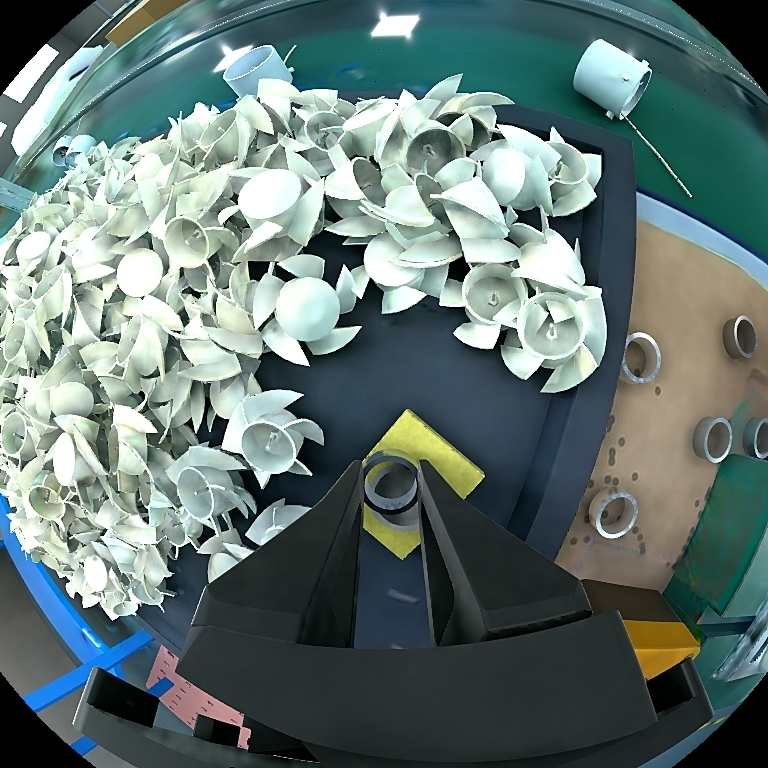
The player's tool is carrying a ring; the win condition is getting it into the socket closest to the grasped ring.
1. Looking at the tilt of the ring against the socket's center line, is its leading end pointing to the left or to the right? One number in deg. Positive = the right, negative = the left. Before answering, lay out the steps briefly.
Leading end at [391, 476]
10 mm back along its center line: [390, 485]
If it were straight, that would be at [385, 483]
The difference has a component of 4.8 px to the right
At about 2.65 px/mm, that's 4.8 / 2.65 = 1.8 mm
Its rear end leans asin(1.8 / 10) = 10° that way, so its leading end points to the left
=> -10

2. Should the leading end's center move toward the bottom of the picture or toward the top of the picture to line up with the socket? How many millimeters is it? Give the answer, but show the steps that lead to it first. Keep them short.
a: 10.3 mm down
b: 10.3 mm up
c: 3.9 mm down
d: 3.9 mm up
Leading end at [391, 476], socket at [403, 498]
Gap along the axis ≈ 4.3 mm
Pushed straight in, it lands at [393, 474]
Its miss has a component of 23.7 px toward the top of the picture
Scale that way ≈ 2.3 px/mm
Offset = 23.7 / 2.3 = 10.3 mm
=> a

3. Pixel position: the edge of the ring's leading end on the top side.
[391, 448]

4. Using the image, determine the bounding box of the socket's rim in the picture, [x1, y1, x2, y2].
[373, 469, 433, 526]

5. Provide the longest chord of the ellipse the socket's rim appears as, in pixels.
60 px

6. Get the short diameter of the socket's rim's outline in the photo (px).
56 px

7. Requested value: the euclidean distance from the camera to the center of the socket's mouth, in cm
14.0 cm

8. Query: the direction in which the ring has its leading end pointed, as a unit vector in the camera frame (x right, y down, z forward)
[0.04, -0.04, 1.00]

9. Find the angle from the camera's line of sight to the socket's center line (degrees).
20 degrees

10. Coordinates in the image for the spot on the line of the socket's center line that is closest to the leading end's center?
[401, 501]
